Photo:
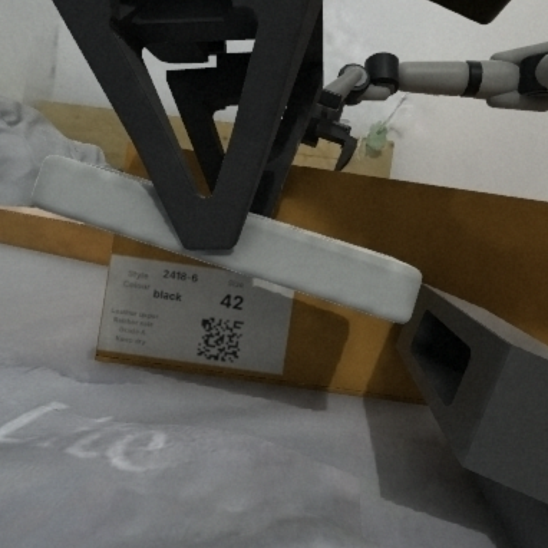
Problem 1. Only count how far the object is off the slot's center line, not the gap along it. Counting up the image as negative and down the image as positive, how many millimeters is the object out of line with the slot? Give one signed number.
-15 mm
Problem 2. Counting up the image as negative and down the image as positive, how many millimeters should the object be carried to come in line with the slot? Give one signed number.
+15 mm
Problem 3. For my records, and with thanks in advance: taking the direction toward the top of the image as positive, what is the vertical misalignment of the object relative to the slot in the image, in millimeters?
+15 mm
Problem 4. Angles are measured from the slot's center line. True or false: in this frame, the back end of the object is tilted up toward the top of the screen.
False
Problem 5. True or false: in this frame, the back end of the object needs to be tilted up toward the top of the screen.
True
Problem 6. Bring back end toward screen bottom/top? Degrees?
Toward screen top, 5°
